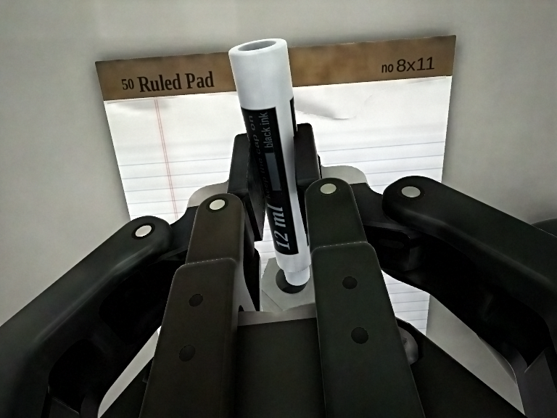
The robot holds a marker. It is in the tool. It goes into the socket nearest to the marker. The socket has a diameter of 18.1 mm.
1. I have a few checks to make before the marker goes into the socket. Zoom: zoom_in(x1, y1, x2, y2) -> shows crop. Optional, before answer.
zoom_in(190, 150, 390, 350)
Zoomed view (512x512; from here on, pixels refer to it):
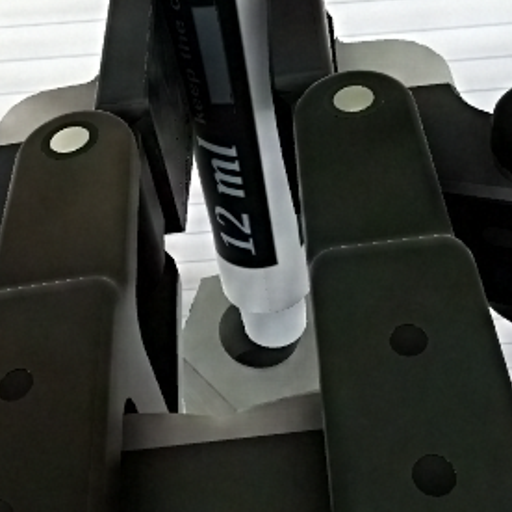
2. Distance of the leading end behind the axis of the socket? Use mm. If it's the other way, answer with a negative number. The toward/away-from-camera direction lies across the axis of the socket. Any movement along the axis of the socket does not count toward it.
-9.5
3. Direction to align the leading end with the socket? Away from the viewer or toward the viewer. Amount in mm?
9.5 mm away
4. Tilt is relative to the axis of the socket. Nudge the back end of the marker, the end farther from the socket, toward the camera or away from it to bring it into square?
Toward the camera
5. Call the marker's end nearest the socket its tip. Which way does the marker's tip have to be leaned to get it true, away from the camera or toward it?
Away
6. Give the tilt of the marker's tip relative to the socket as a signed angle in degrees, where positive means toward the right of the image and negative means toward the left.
+7.3°
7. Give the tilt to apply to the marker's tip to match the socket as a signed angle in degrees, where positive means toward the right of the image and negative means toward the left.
-7.3°
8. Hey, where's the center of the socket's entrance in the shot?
(259, 329)
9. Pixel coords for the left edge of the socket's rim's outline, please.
(218, 328)
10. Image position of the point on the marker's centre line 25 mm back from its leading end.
(258, 228)
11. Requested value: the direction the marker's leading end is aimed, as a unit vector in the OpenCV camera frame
[0.15, 0.78, 0.61]
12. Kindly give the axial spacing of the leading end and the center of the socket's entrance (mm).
20.8
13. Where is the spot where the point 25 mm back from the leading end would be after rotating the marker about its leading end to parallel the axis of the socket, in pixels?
(277, 249)
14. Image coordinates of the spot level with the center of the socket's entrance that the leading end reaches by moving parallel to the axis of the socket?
(274, 370)
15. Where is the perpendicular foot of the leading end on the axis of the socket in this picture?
(259, 279)
